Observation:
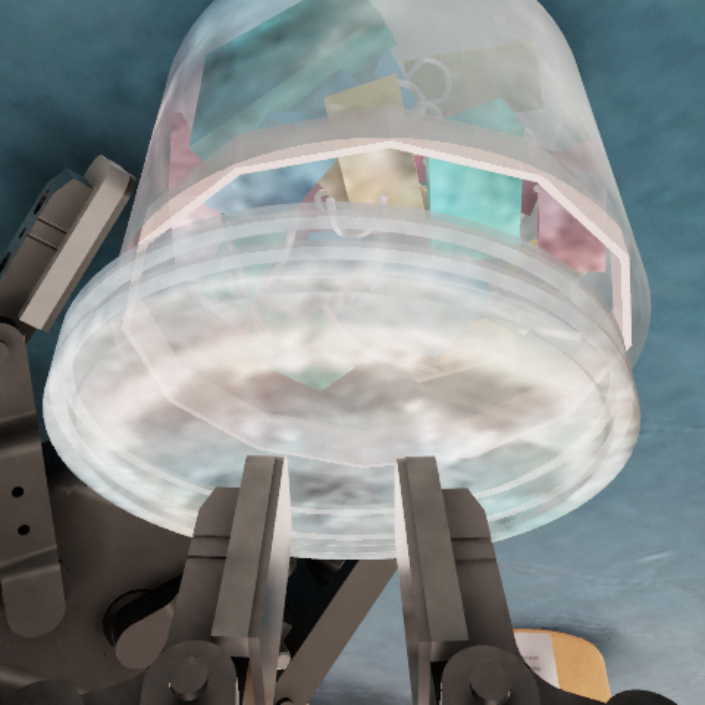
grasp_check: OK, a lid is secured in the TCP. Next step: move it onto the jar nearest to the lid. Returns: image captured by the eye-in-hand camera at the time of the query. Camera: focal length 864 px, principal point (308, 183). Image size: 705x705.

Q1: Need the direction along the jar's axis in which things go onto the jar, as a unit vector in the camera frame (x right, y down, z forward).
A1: [0.04, -0.67, 0.74]
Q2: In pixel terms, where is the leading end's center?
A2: (338, 388)
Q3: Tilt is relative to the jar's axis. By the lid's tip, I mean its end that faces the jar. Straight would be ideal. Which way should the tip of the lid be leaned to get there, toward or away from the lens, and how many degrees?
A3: Away from the lens, 4°
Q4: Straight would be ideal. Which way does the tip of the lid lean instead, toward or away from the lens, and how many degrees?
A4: Toward the lens, 4°
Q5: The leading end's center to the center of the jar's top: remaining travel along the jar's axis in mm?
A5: 7 mm
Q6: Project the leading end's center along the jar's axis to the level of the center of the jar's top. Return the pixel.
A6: (338, 357)
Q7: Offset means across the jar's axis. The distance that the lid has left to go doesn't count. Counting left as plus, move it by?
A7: -7 mm
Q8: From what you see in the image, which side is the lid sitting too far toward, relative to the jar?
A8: The left
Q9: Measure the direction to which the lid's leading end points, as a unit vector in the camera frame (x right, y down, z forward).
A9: [0.03, -0.72, 0.69]
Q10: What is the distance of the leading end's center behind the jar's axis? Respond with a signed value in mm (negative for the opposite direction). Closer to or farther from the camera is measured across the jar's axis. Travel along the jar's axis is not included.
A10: 7
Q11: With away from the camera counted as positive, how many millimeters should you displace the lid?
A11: -7 mm
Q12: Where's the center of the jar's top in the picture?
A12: (378, 334)
